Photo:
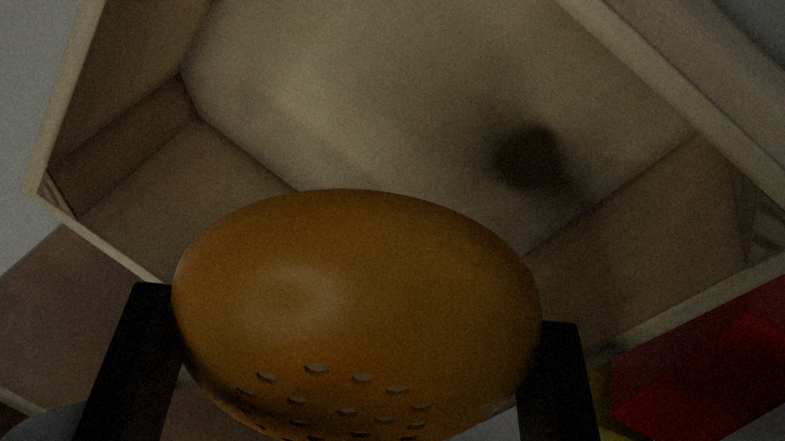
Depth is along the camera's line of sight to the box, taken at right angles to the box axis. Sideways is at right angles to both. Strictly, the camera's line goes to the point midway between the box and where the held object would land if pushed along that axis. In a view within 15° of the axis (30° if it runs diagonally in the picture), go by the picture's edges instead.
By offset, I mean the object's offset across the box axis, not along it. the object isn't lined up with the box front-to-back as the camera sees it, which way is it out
back, away from the camera
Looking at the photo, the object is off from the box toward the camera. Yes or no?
No
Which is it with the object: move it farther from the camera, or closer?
Move it closer to the camera, 8.4 mm.
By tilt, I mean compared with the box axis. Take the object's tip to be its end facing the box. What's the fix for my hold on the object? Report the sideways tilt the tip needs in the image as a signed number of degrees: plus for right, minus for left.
17°
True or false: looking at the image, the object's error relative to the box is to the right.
True
